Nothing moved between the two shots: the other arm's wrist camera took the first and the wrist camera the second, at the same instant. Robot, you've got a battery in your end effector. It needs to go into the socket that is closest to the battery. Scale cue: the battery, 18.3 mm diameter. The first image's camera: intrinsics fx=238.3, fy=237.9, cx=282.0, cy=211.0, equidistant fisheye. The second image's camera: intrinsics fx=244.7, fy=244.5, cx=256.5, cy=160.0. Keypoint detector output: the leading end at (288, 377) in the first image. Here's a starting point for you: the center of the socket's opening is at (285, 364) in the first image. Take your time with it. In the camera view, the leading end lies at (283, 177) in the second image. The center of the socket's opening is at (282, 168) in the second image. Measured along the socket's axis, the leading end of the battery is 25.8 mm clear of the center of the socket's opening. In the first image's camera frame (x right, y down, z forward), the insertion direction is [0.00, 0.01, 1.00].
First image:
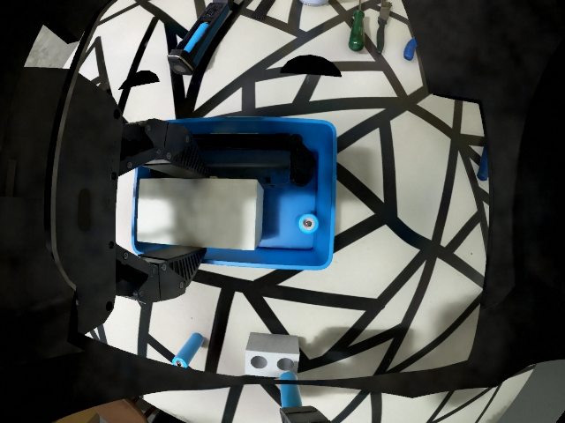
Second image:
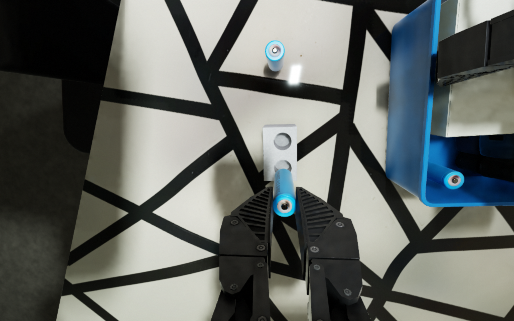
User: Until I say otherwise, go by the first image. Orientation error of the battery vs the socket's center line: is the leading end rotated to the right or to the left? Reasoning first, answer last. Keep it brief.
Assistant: Leading end at (288, 377)
30 mm back along its center line: (290, 396)
If it were straight, that would be at (288, 396)
The difference has a component of 1.9 px to the right
At about 1.07 px/mm, that's 1.9 / 1.07 = 1.8 mm
Its tail end leans asin(1.8 / 30) = 3° that way, so its leading end points to the left
So: left
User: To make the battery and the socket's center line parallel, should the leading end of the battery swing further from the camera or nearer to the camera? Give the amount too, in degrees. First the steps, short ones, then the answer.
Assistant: If it were straight, the battery would be seen about 39° from end-on
It's seen about 40° from end-on
Its tail end leans 40 - 39 = 1° further from the camera, so its leading end points nearer to the camera
So: further, 1°
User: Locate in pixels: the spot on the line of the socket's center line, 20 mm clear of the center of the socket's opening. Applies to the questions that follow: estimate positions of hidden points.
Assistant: (285, 374)
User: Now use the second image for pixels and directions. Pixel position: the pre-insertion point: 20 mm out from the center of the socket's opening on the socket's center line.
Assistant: (283, 172)
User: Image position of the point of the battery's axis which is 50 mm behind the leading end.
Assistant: (284, 197)
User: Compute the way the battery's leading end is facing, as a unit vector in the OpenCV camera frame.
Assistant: [0.09, -0.27, 0.96]
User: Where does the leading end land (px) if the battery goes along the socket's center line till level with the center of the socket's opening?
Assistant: (282, 170)
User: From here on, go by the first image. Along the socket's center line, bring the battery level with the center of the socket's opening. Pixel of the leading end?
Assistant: (287, 364)
